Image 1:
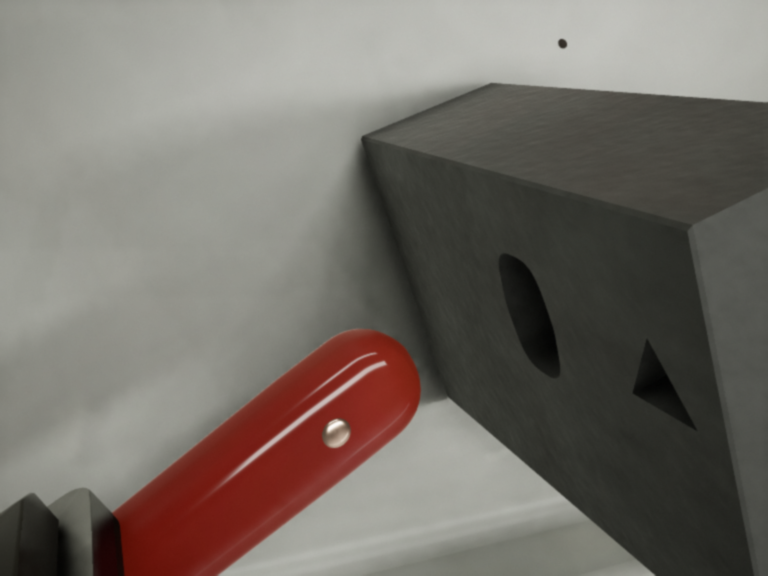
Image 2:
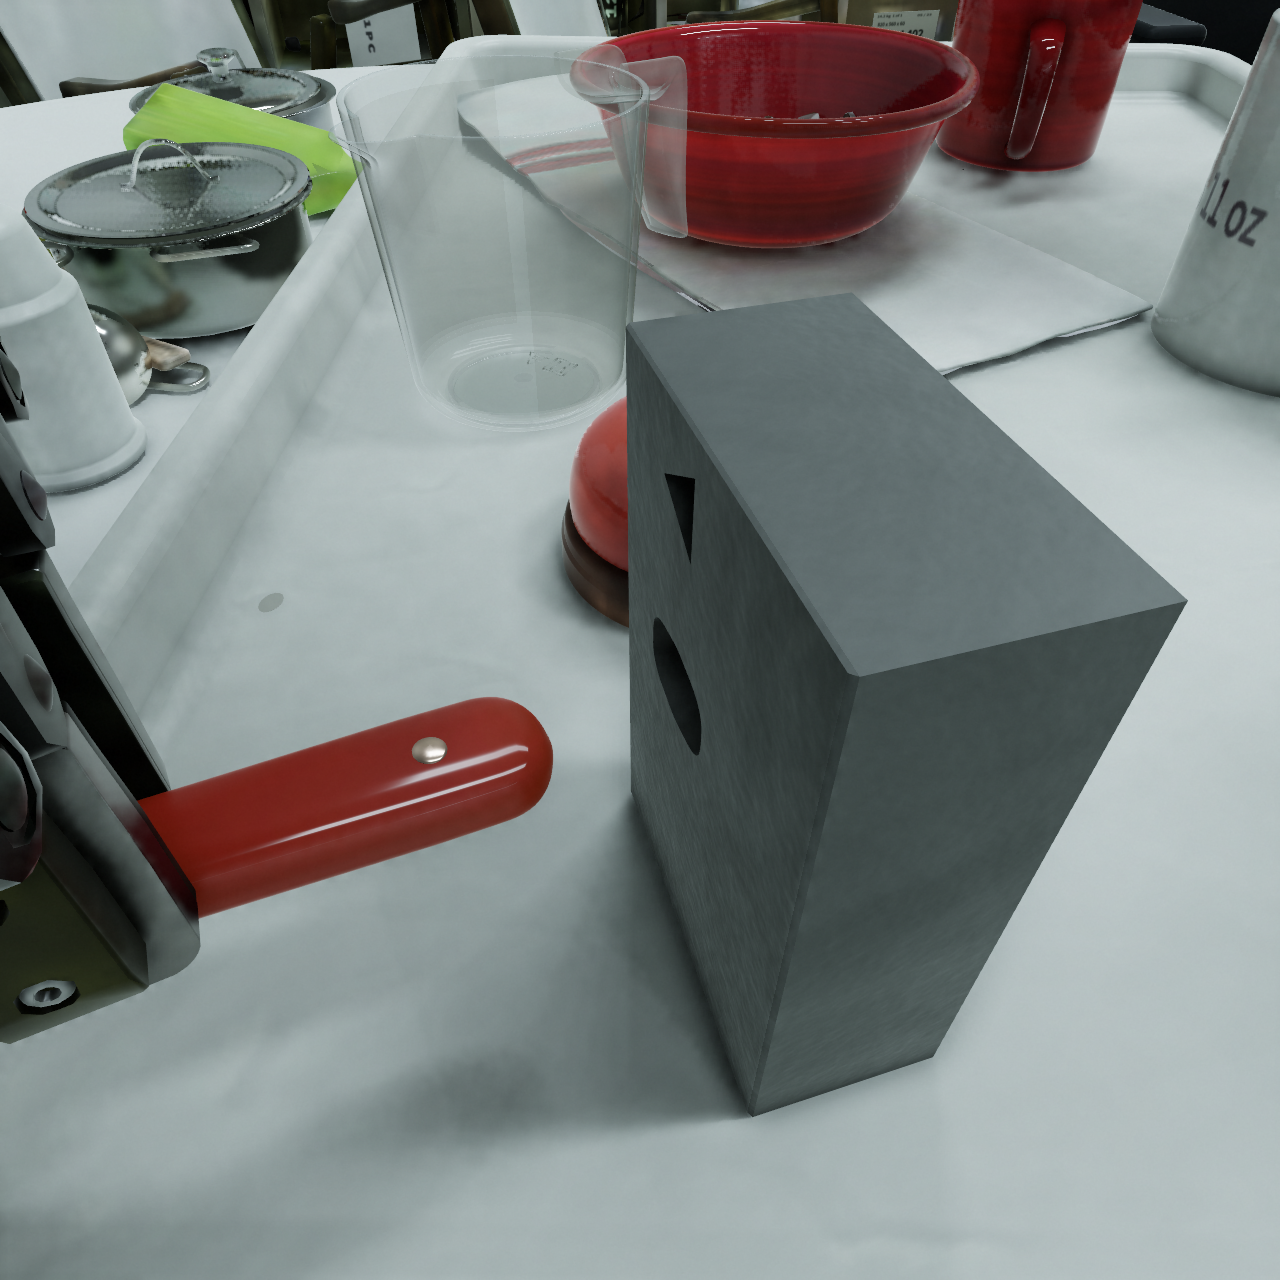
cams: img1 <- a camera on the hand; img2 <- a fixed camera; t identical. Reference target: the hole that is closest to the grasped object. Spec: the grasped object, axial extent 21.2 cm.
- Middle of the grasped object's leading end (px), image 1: (407, 353)
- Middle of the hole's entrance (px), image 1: (528, 316)
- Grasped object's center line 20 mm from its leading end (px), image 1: (306, 433)
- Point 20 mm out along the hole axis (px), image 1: (417, 371)
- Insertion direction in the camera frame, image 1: [0.88, -0.41, 0.24]
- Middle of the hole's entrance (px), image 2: (675, 684)
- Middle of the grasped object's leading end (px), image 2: (547, 740)
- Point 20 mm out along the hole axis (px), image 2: (537, 715)
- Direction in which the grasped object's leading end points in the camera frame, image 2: [0.89, -0.24, 0.39]
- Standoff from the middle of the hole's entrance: 19 mm
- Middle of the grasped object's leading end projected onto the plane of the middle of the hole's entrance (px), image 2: (673, 711)
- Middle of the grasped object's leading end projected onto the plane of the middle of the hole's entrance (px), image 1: (509, 303)
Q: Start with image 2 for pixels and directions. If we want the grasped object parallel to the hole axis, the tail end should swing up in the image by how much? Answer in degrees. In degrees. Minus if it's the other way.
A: 4
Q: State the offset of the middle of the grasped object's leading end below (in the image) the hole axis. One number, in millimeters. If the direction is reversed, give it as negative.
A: 4
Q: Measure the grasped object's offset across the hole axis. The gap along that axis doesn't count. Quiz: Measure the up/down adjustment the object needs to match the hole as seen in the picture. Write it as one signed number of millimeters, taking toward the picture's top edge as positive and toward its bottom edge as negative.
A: +4 mm
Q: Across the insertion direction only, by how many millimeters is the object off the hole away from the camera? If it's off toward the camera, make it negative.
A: +5 mm
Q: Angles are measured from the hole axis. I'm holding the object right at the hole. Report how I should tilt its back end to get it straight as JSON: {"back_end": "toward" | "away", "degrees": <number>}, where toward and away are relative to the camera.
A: {"back_end": "away", "degrees": 11}
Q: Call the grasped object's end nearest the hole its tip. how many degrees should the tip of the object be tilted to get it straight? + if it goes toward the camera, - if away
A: +11°
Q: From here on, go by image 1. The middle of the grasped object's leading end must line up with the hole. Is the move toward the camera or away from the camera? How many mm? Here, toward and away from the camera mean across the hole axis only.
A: 5 mm toward
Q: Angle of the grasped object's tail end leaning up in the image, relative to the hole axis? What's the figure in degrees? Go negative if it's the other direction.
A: -12
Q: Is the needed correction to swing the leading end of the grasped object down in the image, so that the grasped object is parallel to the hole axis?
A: Yes
